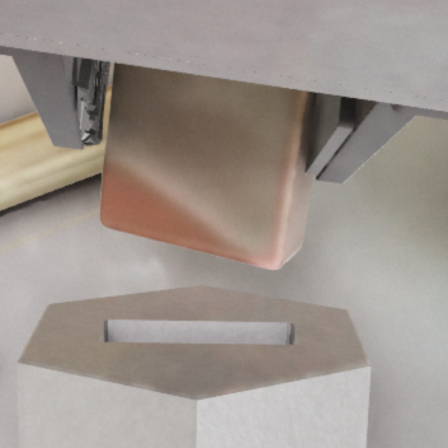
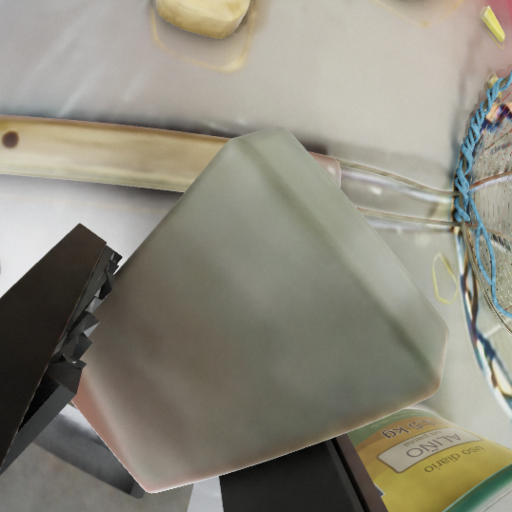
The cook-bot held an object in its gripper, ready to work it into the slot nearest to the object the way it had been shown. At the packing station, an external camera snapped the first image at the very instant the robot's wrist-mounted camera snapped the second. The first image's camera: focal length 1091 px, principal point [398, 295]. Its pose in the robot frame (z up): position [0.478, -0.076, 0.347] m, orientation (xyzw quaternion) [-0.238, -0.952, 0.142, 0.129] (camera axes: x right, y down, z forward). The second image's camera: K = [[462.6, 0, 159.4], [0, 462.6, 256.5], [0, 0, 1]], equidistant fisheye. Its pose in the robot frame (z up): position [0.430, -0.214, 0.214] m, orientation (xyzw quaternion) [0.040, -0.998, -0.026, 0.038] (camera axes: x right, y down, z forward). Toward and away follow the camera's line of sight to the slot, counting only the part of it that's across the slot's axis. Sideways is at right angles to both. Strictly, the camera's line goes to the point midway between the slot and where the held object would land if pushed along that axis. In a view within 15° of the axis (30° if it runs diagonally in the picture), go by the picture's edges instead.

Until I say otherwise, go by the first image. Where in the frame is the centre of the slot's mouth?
[200, 331]
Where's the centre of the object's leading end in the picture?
[199, 240]
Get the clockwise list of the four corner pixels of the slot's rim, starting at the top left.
[105, 319], [293, 322], [299, 344], [97, 342]
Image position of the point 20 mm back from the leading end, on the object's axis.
[209, 161]
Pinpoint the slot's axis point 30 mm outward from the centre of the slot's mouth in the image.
[202, 213]
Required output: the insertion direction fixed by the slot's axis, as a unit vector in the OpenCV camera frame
[-0.07, 0.96, 0.26]
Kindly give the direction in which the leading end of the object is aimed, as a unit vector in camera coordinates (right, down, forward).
[-0.18, 0.91, 0.38]
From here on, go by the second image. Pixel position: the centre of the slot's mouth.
[83, 441]
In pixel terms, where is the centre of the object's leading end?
[112, 410]
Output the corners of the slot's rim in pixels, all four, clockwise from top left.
[29, 380], [157, 453], [141, 501], [2, 424]
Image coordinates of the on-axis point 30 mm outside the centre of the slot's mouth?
[124, 398]
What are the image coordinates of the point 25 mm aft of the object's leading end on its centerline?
[159, 380]
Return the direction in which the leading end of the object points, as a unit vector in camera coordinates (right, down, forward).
[-0.51, 0.53, 0.68]
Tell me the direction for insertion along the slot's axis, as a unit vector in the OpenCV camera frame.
[-0.48, 0.67, 0.57]
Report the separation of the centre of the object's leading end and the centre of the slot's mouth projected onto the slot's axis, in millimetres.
23.3
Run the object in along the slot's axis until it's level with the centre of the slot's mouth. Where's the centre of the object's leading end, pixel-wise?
[81, 442]
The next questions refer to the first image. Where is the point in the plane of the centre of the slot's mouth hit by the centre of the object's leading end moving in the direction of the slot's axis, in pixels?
[198, 332]
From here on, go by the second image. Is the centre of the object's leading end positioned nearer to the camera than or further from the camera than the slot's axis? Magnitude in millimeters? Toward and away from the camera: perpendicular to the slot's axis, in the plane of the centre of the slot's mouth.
0.6 mm nearer
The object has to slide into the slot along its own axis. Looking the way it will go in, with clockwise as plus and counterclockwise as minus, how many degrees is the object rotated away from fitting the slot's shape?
+22.1°
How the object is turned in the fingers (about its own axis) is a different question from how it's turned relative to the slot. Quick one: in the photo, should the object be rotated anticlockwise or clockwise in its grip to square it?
It should be rotated anticlockwise in its grip.
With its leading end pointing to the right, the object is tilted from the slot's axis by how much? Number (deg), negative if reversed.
-7.5
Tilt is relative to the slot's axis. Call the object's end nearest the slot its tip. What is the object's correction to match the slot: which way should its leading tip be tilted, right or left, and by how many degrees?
Right, 7.5 degrees
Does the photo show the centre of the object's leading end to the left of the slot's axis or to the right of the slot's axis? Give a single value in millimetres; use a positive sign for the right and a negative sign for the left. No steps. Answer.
-0.3
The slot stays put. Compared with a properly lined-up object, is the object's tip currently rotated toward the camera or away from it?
The tip is rotated 7.1° away from the camera.
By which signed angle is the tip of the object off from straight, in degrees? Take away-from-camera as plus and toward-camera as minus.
+7.1°
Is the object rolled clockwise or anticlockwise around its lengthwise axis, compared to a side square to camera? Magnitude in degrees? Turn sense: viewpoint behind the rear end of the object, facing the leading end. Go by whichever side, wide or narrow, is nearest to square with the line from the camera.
6.5 degrees anticlockwise
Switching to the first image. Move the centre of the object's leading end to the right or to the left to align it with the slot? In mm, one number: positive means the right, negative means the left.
0.5
